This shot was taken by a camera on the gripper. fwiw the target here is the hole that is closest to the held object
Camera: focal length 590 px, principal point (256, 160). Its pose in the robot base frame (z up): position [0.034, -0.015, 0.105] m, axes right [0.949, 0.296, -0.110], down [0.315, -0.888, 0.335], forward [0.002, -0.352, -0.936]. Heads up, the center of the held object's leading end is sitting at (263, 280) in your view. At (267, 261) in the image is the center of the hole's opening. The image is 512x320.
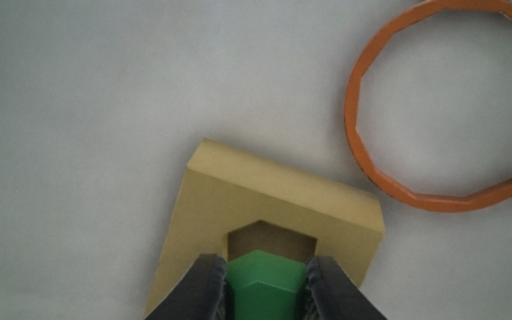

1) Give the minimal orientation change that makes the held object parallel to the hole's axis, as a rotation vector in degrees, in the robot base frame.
[10, -2, 0]

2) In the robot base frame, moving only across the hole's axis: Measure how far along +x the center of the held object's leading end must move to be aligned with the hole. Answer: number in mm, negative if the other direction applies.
-0.1

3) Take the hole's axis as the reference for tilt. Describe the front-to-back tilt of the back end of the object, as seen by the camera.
Leaning toward the camera

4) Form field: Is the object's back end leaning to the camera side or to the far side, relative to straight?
The back end leans 10° to the camera side.

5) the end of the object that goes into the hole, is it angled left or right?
left

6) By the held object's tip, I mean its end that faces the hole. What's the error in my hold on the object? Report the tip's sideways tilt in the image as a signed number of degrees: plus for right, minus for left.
-4°
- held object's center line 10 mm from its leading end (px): (263, 300)
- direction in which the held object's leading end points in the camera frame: [0.01, -0.18, 0.98]
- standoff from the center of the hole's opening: 7.9 mm
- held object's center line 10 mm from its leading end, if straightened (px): (258, 306)
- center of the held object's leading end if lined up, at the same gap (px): (263, 279)
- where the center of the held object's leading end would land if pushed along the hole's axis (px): (266, 262)
